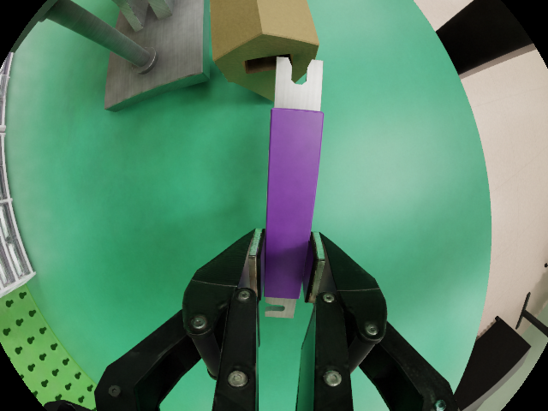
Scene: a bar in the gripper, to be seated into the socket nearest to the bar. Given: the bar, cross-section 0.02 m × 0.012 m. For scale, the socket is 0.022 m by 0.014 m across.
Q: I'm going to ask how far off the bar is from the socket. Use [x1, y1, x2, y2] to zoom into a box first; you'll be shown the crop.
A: [230, 10, 490, 270]
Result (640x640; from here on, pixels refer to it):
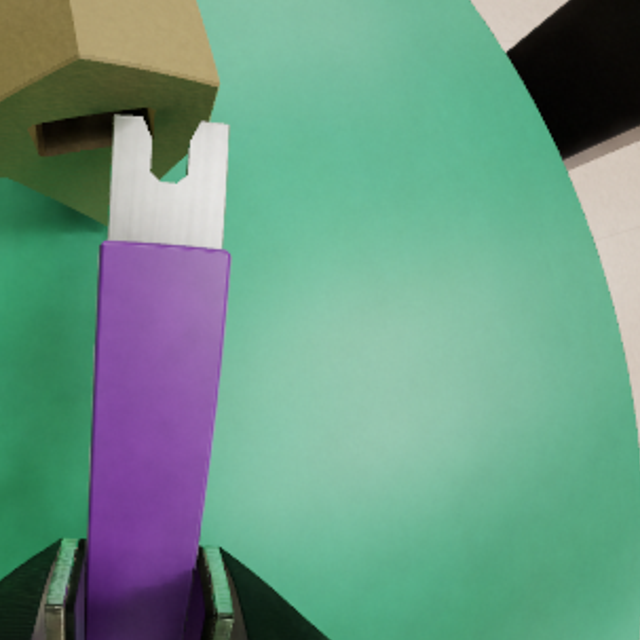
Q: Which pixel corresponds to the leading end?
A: [171, 121]
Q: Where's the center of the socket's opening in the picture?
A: [93, 132]
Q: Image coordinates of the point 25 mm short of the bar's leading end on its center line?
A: [162, 269]
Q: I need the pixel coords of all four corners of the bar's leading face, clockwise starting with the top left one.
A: [113, 114], [229, 123], [225, 130], [114, 121]
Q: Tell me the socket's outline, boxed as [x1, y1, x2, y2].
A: [26, 106, 155, 158]
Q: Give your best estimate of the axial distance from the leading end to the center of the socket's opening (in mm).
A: 5.8 mm
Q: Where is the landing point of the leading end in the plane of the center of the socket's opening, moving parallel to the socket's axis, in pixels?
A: [165, 92]
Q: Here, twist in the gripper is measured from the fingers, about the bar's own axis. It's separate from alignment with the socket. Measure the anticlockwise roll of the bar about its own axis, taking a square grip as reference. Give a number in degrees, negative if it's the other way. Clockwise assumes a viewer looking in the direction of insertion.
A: 0
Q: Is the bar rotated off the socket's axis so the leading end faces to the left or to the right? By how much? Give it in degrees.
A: Right, 12°
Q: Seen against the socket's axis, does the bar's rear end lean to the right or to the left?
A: Left
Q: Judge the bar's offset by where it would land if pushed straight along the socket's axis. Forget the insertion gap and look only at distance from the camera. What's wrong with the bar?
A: Too close to the camera.
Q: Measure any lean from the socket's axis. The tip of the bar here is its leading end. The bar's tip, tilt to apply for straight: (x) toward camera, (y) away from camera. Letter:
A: y
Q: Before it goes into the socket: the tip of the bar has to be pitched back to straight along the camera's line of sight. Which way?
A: Away from the lens
